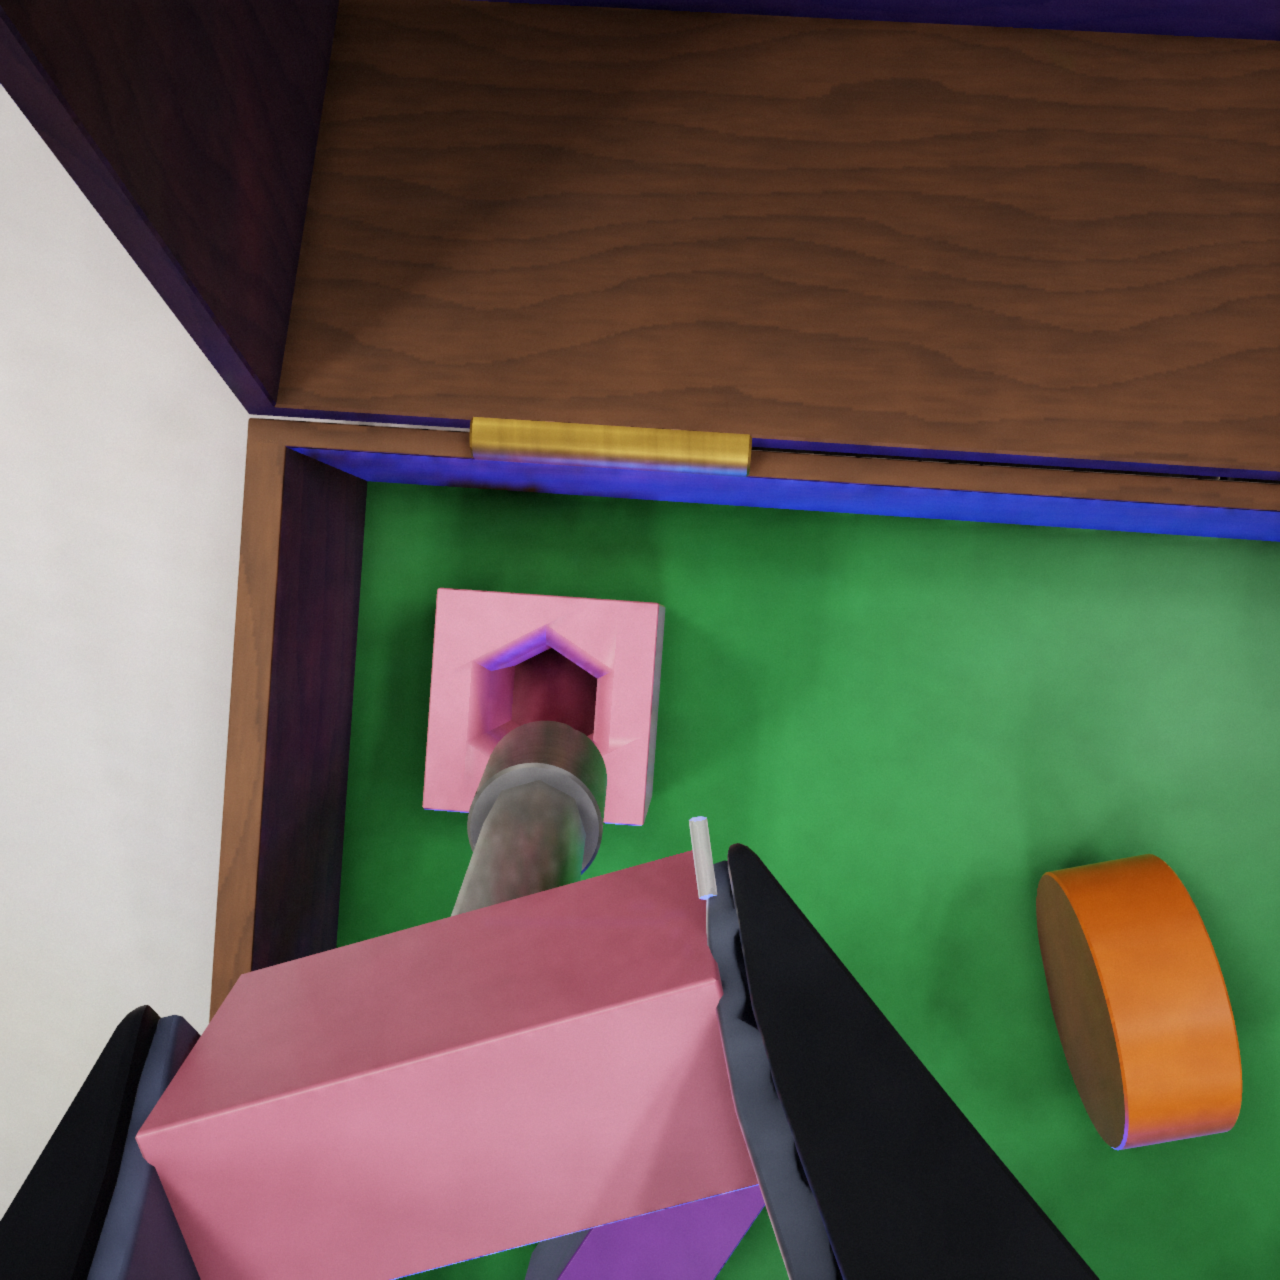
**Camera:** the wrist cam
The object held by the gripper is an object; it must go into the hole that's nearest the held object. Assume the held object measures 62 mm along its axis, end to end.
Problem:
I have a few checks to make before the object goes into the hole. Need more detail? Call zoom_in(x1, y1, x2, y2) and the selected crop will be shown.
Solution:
zoom_in(320, 480, 830, 990)
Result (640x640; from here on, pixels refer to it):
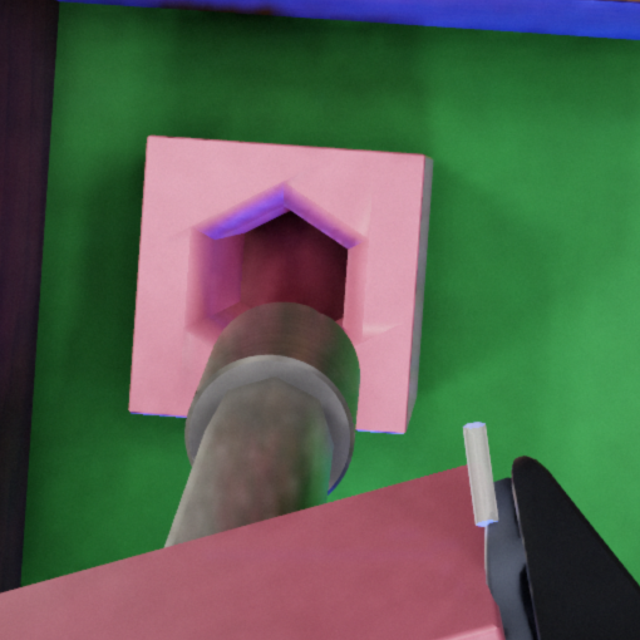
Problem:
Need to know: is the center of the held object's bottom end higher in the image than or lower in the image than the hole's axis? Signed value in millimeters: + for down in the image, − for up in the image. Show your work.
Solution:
Leading end at (284, 374), hole at (276, 285)
Gap along the axis ≈ 30.3 mm
Pushed straight in, it lands at (322, 336)
Its miss has a component of 51.7 px down in the image
Scale that way ≈ 10.79 px/mm
Offset = 51.7 / 10.79 = 4.8 mm
=> 4.8
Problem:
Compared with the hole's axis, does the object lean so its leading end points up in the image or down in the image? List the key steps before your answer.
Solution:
Leading end at (284, 374)
30 mm back along its center line: (247, 532)
If it were straight, that would be at (223, 434)
The difference has a component of 99.4 px down in the image
At about 17.37 px/mm, that's 99.4 / 17.37 = 5.7 mm
Its tail end leans asin(5.7 / 30) = 11° that way, so its leading end points up in the image
=> up
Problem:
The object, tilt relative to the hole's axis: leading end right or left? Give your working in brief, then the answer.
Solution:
Leading end at (284, 374)
30 mm back along its center line: (247, 532)
If it were straight, that would be at (223, 434)
The difference has a component of 21.7 px right
At about 17.31 px/mm, that's 21.7 / 17.31 = 1.3 mm
Its tail end leans asin(1.3 / 30) = 2° that way, so its leading end points left
=> left
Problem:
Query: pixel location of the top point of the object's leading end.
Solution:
(283, 300)
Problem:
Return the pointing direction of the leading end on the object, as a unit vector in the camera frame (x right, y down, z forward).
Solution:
[0.00, -0.20, 0.98]
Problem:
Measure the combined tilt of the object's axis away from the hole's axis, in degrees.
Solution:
11 deg
